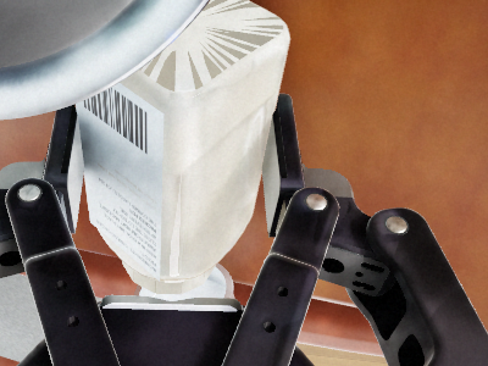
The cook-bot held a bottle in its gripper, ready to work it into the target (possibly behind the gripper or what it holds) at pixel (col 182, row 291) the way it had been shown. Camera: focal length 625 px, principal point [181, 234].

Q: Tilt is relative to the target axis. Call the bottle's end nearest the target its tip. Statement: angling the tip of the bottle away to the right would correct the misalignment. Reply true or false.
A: true
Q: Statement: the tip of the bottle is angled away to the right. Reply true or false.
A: false
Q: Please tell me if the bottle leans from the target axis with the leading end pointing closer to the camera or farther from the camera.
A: Farther
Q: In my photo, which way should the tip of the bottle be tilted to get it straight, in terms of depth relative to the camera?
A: Toward the camera
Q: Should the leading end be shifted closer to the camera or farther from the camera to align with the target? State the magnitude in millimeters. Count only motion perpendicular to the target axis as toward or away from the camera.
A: 4.1 mm farther
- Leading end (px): [169, 254]
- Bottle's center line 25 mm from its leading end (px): [171, 212]
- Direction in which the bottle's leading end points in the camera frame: [-0.04, 0.60, 0.80]
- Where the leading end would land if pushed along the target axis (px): [182, 299]
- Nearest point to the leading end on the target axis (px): [168, 247]
